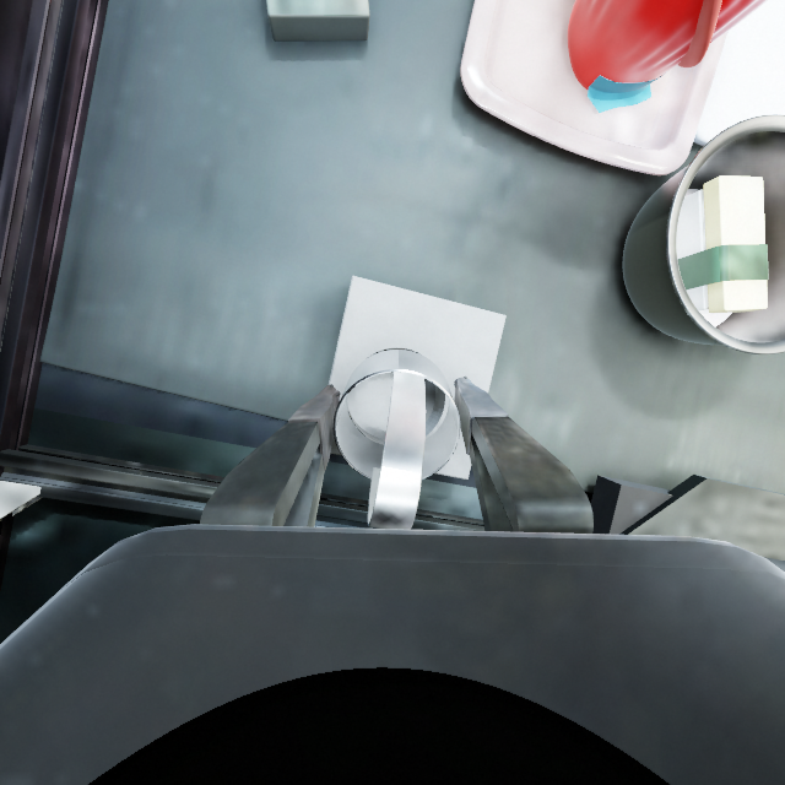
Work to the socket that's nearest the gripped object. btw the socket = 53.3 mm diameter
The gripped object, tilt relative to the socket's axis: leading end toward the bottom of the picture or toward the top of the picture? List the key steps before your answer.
Leading end at (397,401)
50 mm back along its center line: (395,453)
If it were straight, that would be at (418,413)
The difference has a component of 40.9 px toward the bottom of the picture
At about 2.85 px/mm, that's 40.9 / 2.85 = 14.4 mm
Its back end leans asin(14.4 / 50) = 17° that way, so its leading end points toward the top of the picture
=> up

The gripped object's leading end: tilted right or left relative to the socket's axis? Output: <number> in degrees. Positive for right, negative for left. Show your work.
Leading end at (397,401)
50 mm back along its center line: (395,453)
If it were straight, that would be at (418,413)
The difference has a component of 21.1 px left
At about 2.84 px/mm, that's 21.1 / 2.84 = 7.4 mm
Its back end leans asin(7.4 / 50) = 9° that way, so its leading end points right
=> 9

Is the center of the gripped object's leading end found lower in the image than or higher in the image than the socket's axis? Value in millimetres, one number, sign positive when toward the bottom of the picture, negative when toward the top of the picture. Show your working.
Leading end at (397,401), socket at (397,397)
Gap along the axis ≈ 27.2 mm
Pushed straight in, it lands at (390,396)
Its miss has a component of 0.9 px toward the top of the picture
Scale that way ≈ 1.85 px/mm
Offset = 0.9 / 1.85 = 0.5 mm
=> -0.5

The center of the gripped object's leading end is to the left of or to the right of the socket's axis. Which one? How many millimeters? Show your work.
Leading end at (397,401), socket at (397,397)
Gap along the axis ≈ 27.2 mm
Pushed straight in, it lands at (390,396)
Its miss has a component of 7.0 px left
Scale that way ≈ 1.84 px/mm
Offset = 7.0 / 1.84 = 3.8 mm
=> left, 3.8 mm
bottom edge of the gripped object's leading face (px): (397,448)
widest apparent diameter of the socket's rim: 99 px
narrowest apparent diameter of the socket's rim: 97 px
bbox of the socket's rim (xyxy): [347, 348, 445, 446]
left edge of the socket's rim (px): (347,398)
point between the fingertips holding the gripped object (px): (396,390)
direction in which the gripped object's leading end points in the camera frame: [0.02, -0.35, 0.94]
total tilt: 19 deg
